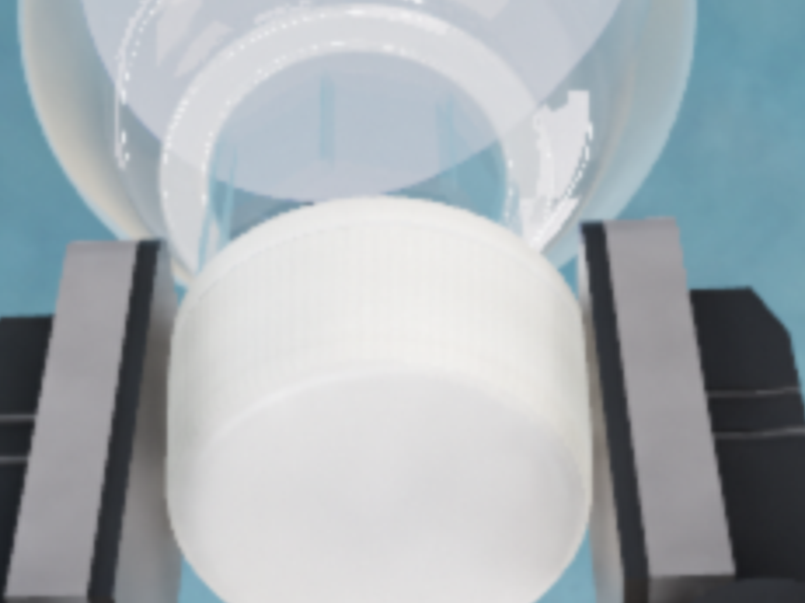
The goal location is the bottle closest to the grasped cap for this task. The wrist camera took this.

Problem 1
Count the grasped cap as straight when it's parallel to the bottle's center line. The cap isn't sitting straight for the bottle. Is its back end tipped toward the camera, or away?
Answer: Away

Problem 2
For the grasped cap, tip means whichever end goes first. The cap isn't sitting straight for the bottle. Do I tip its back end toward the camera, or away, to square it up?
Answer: Toward

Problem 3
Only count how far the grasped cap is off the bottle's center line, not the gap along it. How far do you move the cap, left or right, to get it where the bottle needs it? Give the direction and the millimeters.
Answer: 1.5 mm left

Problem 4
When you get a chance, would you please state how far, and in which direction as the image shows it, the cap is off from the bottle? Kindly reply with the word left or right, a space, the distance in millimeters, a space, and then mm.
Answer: right 1.5 mm

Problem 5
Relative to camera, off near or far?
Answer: Far

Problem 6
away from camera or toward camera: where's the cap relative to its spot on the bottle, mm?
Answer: away from camera, 2.6 mm

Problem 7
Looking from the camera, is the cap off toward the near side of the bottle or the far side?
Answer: Far side
